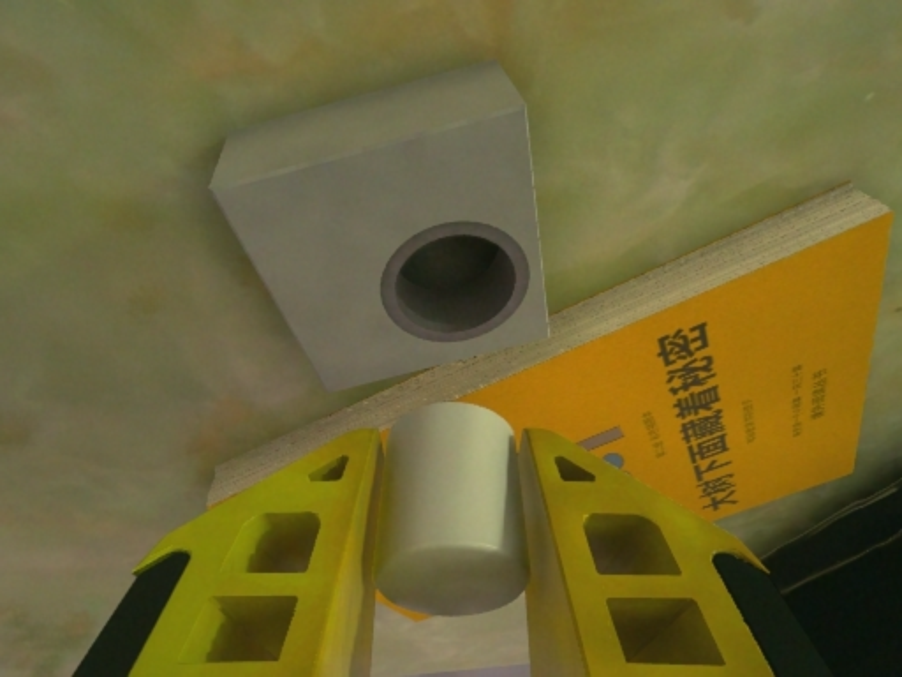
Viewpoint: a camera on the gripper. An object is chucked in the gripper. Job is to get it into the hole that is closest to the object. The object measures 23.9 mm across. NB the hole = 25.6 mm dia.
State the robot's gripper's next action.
Tilt the object's rear end 8° right and 4° away from the camera, pivoting on its leading end. Move the object 7.5 mm right and 12.7 mm towards the camera. Then push it straight in.
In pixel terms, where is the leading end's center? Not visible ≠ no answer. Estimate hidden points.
(451, 445)
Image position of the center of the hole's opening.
(456, 287)
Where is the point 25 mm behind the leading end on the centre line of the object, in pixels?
(451, 579)
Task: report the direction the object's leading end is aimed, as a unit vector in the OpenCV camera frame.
[0.00, -0.66, 0.75]
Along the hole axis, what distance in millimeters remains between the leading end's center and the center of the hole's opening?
29.6 mm
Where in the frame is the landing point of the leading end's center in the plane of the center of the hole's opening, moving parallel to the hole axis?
(431, 337)
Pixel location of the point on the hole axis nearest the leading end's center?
(483, 394)
